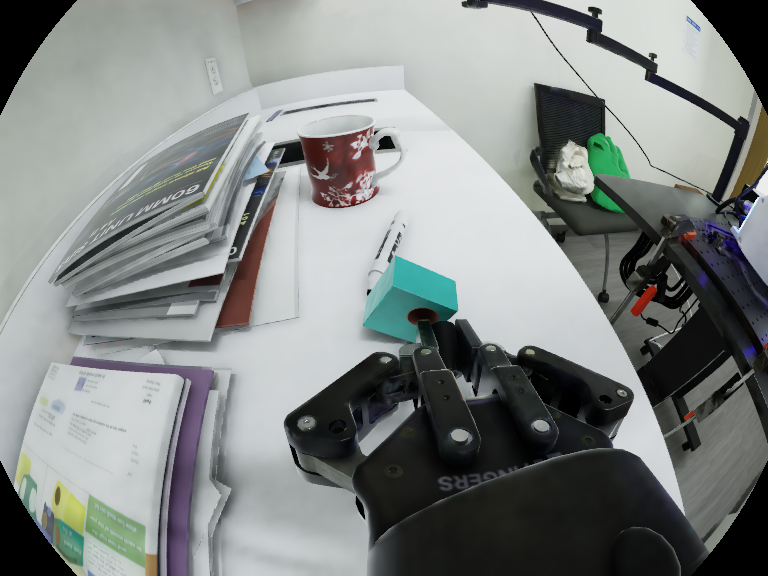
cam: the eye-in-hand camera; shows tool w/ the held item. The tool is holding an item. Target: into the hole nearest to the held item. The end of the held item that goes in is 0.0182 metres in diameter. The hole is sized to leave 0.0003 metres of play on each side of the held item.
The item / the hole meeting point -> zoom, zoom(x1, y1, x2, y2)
zoom(380, 280, 490, 390)
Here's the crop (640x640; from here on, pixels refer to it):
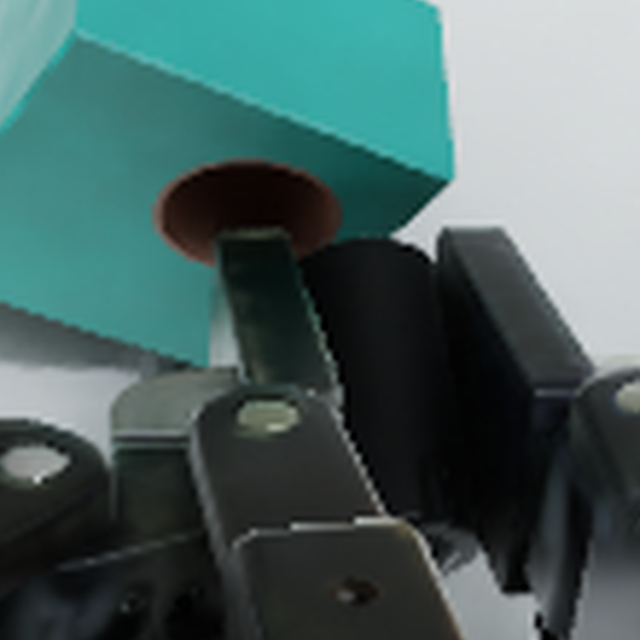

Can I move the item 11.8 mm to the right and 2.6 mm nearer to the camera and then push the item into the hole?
No. That move goes the wrong way. Swing the item's back end 5 degrees to the left and 5 degrees nearer to the camera, pivoting on its leading end. Shift the item 11.8 mm to the left and 2.6 mm nearer to the camera. Then slide it straight in.
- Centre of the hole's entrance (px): [247, 217]
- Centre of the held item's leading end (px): [358, 275]
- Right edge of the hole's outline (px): [334, 215]
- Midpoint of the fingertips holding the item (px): [354, 315]
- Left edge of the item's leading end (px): [280, 283]
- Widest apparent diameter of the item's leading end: 156 px
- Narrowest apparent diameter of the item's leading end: 76 px
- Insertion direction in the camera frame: [0.09, -0.74, 0.67]
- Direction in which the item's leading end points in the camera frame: [-0.01, -0.78, 0.62]
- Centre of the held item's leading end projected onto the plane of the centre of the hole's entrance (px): [356, 229]
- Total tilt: 7 degrees
